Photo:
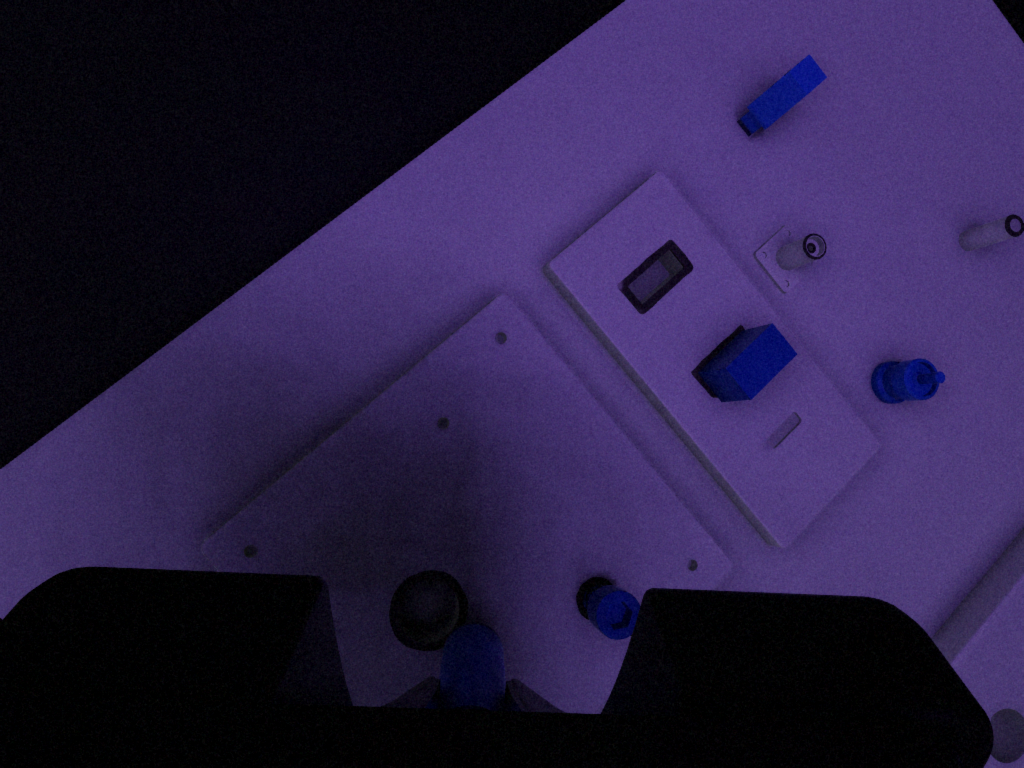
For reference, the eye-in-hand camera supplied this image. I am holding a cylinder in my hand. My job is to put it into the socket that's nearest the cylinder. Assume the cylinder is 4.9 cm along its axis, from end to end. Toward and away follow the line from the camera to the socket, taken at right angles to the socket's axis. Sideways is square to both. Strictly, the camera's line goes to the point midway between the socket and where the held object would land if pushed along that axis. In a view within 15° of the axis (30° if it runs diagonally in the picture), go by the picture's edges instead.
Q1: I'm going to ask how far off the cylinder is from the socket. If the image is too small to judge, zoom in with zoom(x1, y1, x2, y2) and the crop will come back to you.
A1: zoom(350, 498, 620, 768)
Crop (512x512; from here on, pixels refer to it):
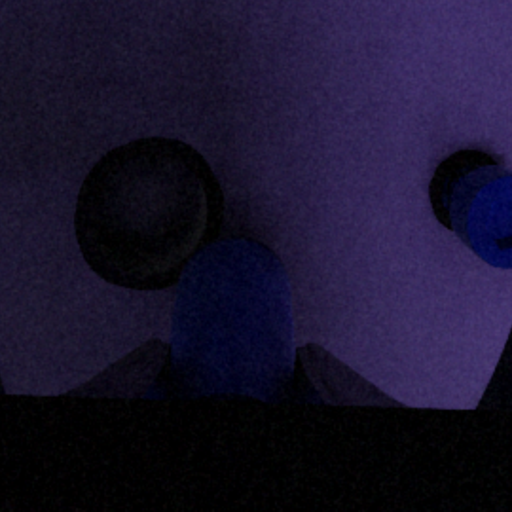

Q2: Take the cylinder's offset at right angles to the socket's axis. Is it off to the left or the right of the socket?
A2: right

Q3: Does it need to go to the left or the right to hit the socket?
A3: left

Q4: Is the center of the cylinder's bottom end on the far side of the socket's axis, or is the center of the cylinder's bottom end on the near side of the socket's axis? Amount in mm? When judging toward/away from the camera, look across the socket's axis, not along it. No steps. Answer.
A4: 13 mm to the far side

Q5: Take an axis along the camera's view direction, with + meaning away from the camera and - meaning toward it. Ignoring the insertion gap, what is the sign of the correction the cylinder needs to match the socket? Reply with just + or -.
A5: -

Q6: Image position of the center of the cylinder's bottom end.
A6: (234, 290)

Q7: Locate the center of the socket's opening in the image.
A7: (149, 214)

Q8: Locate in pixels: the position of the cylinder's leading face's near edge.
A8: (211, 238)

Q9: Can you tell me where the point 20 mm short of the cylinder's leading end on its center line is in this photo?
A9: (231, 350)

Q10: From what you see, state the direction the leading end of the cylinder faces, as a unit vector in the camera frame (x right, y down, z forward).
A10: [-0.04, 0.01, 1.00]

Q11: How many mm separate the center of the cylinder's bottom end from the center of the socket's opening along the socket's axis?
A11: Hard to tell when looking along the axis: about 5 to 26 mm. A side view would help.

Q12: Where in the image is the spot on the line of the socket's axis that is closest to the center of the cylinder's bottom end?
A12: (154, 228)

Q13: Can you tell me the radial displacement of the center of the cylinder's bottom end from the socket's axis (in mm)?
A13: 15
